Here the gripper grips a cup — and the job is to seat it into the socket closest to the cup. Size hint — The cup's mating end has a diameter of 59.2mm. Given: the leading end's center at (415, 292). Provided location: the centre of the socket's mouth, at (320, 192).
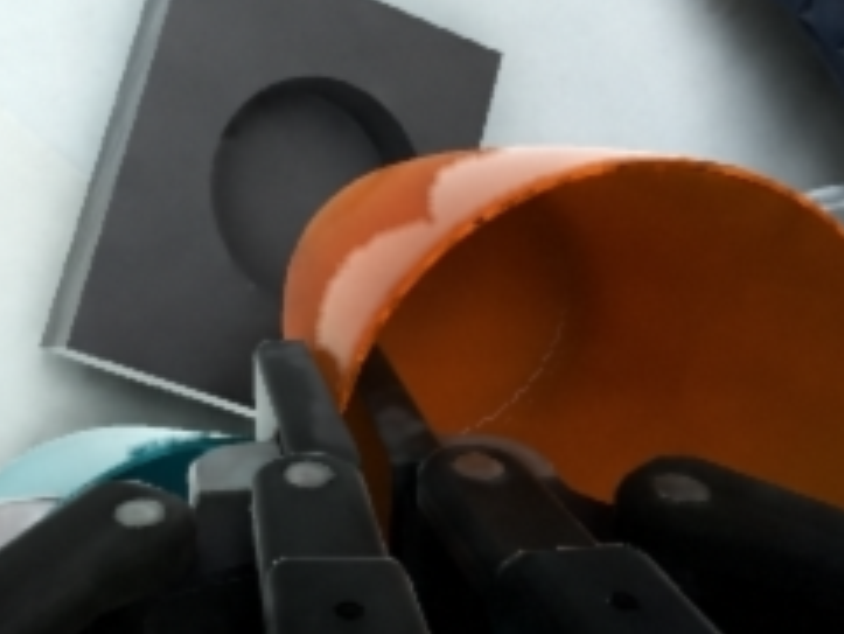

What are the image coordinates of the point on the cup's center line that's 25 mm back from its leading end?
(465, 332)
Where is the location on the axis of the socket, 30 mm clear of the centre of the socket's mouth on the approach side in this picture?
(382, 176)
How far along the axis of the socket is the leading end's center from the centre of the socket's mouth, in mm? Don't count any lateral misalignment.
71.6 mm
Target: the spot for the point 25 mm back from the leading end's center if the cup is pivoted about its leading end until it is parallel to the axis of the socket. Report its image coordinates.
(495, 286)
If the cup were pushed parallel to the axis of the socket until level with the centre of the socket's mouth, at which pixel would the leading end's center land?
(256, 305)
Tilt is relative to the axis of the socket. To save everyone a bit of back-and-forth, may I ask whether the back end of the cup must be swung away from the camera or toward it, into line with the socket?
Away
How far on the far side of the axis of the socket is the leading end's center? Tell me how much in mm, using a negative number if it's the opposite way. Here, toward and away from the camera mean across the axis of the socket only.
-23.3
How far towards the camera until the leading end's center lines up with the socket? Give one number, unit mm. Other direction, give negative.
-23.3
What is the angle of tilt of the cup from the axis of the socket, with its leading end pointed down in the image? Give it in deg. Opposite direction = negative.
-16
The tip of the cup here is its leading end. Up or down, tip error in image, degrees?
Up 16°
